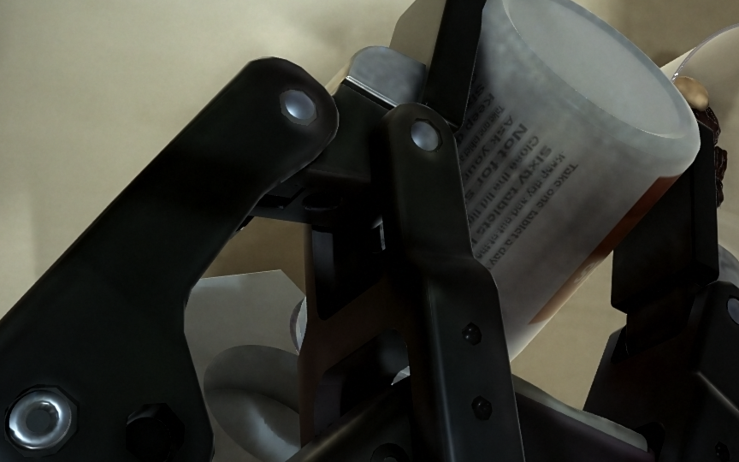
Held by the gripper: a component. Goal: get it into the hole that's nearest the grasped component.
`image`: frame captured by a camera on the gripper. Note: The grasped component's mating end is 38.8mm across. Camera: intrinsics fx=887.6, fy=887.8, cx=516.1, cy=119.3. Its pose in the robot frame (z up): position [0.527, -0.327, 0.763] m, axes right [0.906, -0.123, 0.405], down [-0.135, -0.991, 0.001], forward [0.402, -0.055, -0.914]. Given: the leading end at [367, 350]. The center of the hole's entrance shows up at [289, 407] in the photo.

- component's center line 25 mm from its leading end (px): [424, 278]
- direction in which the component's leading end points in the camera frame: [-0.56, 0.72, 0.41]
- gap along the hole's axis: 21 mm
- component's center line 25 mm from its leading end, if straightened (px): [424, 262]
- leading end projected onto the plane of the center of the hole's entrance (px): [321, 420]
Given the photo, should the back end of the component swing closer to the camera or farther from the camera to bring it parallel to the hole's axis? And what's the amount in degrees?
12° farther
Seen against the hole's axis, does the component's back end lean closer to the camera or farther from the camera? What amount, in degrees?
12° closer
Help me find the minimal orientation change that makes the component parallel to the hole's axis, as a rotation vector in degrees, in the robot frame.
[-11, 8, -1]
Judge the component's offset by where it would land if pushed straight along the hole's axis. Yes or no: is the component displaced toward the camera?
No
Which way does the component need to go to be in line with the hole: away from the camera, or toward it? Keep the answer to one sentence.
It needs to go toward the camera.
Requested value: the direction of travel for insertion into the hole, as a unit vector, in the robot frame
[-0.51, -0.76, -0.40]
